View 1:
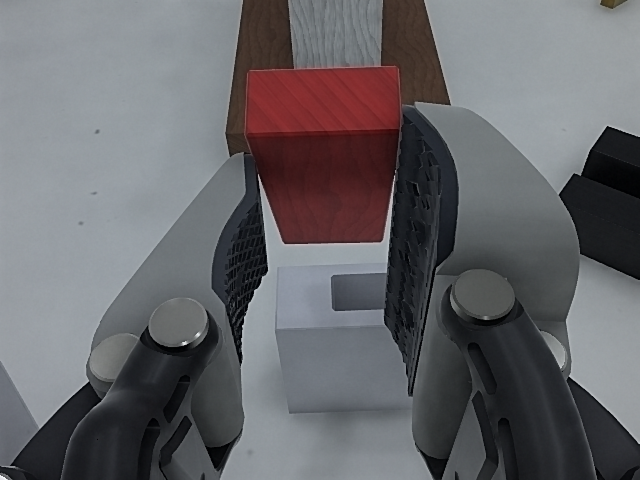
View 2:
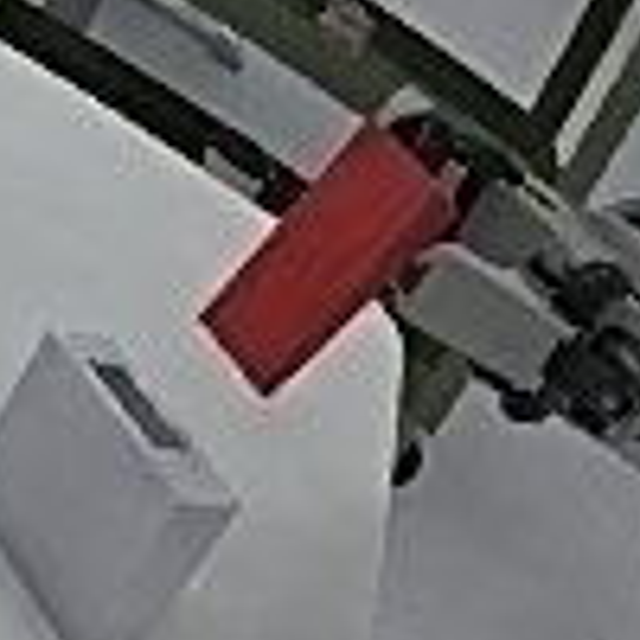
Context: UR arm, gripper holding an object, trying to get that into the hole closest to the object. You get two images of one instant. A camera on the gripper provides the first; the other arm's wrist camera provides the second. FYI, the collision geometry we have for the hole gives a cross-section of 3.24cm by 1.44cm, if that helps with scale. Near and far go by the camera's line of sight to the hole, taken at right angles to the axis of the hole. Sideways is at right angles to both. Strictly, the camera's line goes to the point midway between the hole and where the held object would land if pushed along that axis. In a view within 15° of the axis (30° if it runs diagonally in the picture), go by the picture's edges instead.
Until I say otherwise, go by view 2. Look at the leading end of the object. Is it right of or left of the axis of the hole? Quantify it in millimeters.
Right, 13.5 mm

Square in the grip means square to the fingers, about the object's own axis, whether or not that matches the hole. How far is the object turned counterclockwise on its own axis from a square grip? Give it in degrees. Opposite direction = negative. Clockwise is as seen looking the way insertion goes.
0

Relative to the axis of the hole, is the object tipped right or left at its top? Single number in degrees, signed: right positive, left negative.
12

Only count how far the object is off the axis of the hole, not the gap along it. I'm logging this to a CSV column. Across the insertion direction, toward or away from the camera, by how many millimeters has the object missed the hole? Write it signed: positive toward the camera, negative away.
6.8

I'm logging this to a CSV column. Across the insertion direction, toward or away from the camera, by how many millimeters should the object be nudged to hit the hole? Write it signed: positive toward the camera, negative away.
-6.8

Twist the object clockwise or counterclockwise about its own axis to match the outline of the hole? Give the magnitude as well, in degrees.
Counterclockwise, 2°

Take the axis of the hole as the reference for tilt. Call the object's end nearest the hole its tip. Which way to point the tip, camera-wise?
Away from the camera.

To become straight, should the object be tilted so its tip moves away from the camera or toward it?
It should be tilted so its tip moves away from the camera.
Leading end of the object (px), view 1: (332, 235)
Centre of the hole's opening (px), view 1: (382, 290)
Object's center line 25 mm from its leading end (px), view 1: (329, 198)
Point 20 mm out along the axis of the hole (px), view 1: (384, 249)
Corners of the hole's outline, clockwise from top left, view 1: (330, 274), (430, 270), (437, 307), (331, 311)
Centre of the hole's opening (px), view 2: (137, 405)
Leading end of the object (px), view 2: (230, 358)
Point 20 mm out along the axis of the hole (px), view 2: (174, 344)
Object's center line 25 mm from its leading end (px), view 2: (299, 287)
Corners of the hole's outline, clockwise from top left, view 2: (85, 359), (121, 364), (190, 452), (154, 449)
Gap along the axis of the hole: 28.9 mm
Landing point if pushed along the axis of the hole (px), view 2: (174, 447)
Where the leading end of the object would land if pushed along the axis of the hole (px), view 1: (335, 297)
